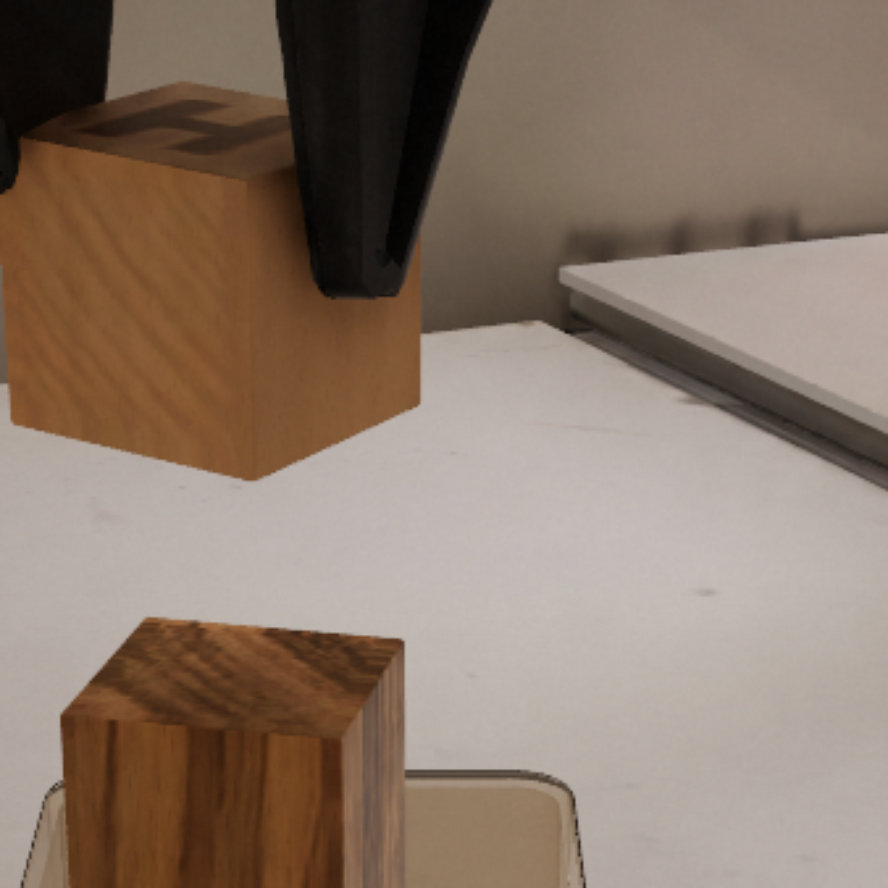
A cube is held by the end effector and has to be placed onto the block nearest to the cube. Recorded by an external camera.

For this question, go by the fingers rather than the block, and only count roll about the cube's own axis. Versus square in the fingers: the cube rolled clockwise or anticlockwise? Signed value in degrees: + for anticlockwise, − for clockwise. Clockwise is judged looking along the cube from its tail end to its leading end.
-13
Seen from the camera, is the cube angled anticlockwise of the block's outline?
No
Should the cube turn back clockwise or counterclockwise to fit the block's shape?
counterclockwise
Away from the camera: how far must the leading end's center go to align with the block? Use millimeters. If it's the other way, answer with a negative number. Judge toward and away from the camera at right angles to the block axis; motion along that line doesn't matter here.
-1.1
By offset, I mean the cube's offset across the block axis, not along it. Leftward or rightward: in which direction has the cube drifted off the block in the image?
Leftward
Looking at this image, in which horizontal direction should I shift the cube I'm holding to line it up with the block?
To the right.
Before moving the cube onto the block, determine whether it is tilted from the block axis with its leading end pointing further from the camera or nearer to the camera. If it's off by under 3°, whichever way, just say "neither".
neither
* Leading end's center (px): (220, 416)
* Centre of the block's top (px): (238, 673)
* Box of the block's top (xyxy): [56, 613, 407, 739]
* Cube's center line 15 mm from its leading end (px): (216, 272)
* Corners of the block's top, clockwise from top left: (144, 613), (407, 636), (342, 739), (56, 713)
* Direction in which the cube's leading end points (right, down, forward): [-0.06, 0.90, 0.43]
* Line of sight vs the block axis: 68°
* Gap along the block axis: 27.9 mm
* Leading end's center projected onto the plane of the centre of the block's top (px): (227, 670)
